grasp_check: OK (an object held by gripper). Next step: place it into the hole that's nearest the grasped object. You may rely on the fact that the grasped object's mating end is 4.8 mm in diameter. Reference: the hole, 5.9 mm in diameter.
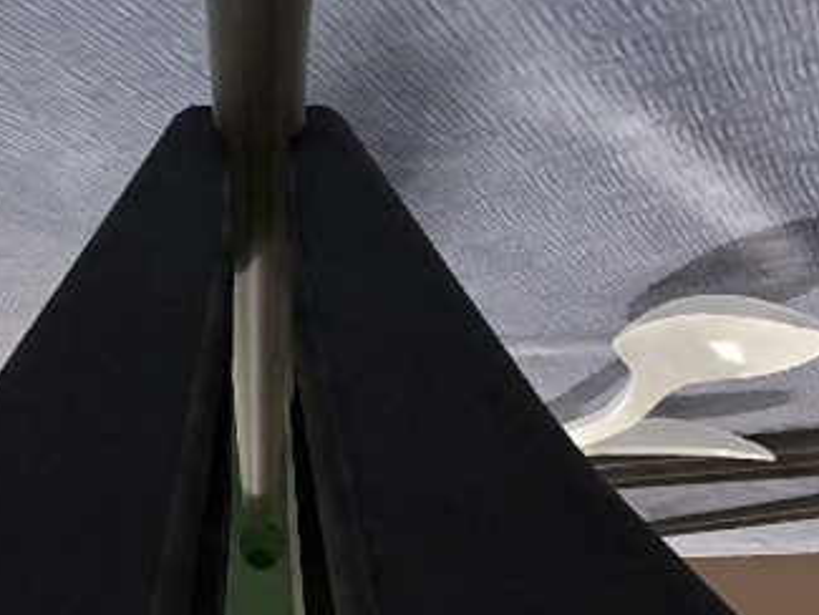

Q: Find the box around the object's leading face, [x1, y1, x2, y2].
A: [243, 489, 276, 524]
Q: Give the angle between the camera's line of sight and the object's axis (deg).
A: 14
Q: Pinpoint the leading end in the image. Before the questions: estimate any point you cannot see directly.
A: [260, 506]
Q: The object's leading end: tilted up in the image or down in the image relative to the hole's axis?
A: down
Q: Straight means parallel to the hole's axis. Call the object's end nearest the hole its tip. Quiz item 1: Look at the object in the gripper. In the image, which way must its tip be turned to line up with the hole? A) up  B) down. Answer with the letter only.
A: A
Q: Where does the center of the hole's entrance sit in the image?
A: [261, 544]
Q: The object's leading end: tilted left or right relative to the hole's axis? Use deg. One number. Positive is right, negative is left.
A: +1
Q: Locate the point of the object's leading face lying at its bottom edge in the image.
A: [259, 524]
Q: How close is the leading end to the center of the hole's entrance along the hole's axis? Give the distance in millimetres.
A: Hard to tell when looking along the axis: about 0 to 6 mm. A side view would help.
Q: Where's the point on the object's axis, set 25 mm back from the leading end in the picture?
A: [259, 449]
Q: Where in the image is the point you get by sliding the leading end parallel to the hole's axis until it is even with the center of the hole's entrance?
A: [259, 509]
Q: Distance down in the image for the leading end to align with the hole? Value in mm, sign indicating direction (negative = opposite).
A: +4.3
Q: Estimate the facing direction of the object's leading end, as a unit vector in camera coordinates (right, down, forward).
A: [-0.03, 0.59, 0.81]
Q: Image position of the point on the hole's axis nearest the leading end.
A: [262, 542]
